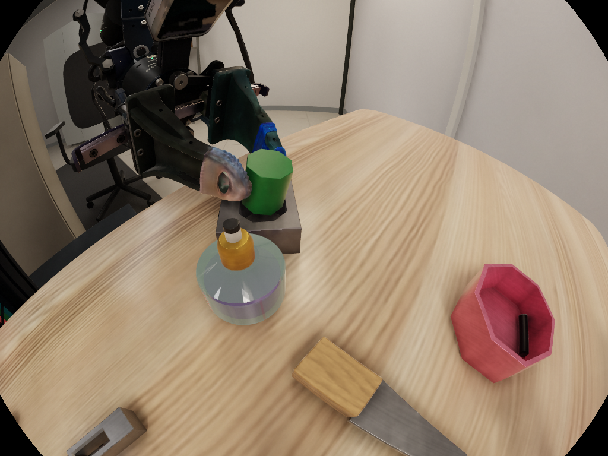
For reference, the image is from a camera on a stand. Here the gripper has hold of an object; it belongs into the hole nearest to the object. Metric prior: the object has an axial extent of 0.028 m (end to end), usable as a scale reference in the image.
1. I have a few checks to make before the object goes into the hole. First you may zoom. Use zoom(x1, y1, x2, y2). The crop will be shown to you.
zoom(190, 130, 310, 250)
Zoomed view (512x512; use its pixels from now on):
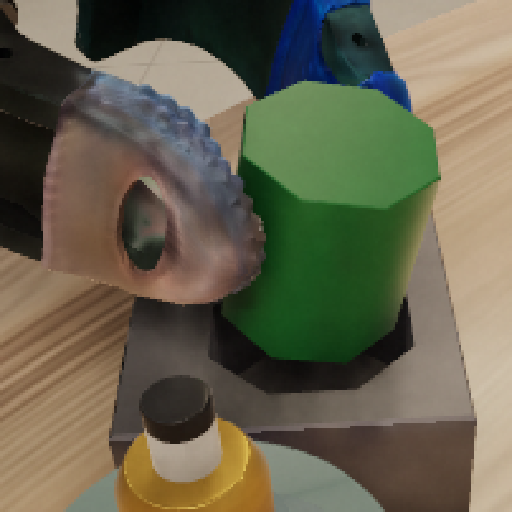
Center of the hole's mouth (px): (310, 325)
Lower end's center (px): (308, 296)
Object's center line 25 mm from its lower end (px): (337, 158)
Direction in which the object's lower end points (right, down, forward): [-0.27, 0.59, 0.76]
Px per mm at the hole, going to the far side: 4.3
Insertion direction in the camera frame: [-0.06, 0.73, 0.68]
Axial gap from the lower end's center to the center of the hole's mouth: 5.3 mm
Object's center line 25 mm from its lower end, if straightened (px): (300, 137)
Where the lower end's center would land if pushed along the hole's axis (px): (309, 326)
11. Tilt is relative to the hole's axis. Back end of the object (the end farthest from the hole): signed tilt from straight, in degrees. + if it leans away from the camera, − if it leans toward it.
-11°
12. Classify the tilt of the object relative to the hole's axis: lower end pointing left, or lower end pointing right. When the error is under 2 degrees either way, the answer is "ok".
Left
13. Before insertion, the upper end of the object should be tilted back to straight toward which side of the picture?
Left
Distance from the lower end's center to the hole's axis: 0.2 mm
